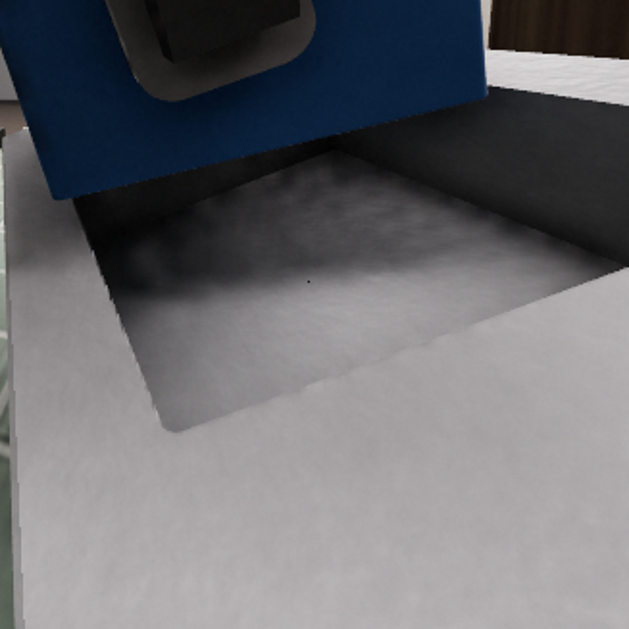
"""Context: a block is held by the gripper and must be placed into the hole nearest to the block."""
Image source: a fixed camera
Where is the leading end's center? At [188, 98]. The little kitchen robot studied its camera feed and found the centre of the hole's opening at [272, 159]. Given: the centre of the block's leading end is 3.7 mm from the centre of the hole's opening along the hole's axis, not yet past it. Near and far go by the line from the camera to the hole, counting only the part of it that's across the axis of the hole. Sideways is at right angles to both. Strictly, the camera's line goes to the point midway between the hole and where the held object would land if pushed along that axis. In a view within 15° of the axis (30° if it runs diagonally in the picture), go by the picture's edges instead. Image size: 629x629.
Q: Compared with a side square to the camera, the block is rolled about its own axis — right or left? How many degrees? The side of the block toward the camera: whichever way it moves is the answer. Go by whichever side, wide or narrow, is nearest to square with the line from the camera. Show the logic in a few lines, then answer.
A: Across its leading end, its midline runs from [54, 134] to [341, 56]
Square to the camera, that would run from [57, 124] to [359, 63]
So it's rolled about 12° right
Answer: right, 12 degrees
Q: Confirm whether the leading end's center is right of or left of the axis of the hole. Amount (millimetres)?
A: left, 10.4 mm
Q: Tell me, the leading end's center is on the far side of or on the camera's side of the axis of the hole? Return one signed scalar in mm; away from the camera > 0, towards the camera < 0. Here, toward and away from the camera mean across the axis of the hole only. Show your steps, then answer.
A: Leading end at [188, 98], hole at [272, 159]
Gap along the axis ≈ 3.7 mm
Pushed straight in, it lands at [193, 112]
Its miss has a component of 60.0 px away from the camera
Scale that way ≈ 2.25 px/mm
Offset = 60.0 / 2.25 = 26.7 mm
Answer: 26.7
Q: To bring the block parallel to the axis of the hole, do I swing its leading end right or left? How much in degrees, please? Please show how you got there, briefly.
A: Leading end at [188, 98]
10 mm back along its center line: [178, 56]
If it were straight, that would be at [175, 57]
The difference has a component of 3.4 px right
At about 4.9 px/mm, that's 3.4 / 4.9 = 0.7 mm
Its rear end leans asin(0.7 / 10) = 4° that way, so its leading end points left
Answer: right, 4 degrees
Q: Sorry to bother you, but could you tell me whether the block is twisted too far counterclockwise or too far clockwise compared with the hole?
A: Clockwise
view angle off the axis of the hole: 61 degrees
